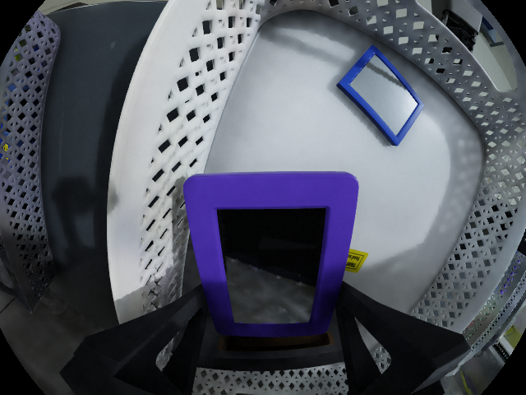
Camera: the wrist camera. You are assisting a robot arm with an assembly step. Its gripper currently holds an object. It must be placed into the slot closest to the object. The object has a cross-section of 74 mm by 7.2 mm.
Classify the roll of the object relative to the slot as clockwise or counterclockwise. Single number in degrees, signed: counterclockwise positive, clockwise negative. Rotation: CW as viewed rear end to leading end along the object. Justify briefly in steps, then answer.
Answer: Across its leading end, its midline runs from (219, 331) to (323, 330)
Matched to the slot, that would run from (219, 332) to (323, 329)
So it's rolled about 2° clockwise
Answer: -2
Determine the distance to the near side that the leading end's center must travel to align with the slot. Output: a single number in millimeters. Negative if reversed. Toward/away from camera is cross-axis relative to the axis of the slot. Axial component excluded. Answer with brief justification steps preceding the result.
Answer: Leading end at (271, 333), slot at (276, 344)
Gap along the axis ≈ 17.3 mm
Pushed straight in, it lands at (272, 345)
Its miss has a component of 1.8 px to the near side
Scale that way ≈ 1.09 px/mm
Offset = 1.8 / 1.09 = 1.7 mm
Answer: -1.7
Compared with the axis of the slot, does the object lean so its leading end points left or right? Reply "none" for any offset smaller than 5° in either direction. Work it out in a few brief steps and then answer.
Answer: Leading end at (271, 333)
50 mm back along its center line: (271, 281)
If it were straight, that would be at (269, 280)
The difference has a component of 1.8 px right
At about 1.94 px/mm, that's 1.8 / 1.94 = 0.9 mm
Its rear end leans asin(0.9 / 50) = 1° that way, so its leading end points left
Answer: none
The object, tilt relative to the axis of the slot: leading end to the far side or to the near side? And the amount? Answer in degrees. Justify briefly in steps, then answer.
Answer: If it were straight, the object would be seen about 34° from end-on
It's seen about 33° from end-on
Its rear end leans 34 - 33 = 1° to the near side, so its leading end points to the far side
Answer: far side, 1°
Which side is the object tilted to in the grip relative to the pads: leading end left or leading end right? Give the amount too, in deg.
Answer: right, 1°
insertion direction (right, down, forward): [0.04, 0.95, 0.30]
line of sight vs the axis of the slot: 31°
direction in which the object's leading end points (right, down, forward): [0.03, 0.95, 0.32]
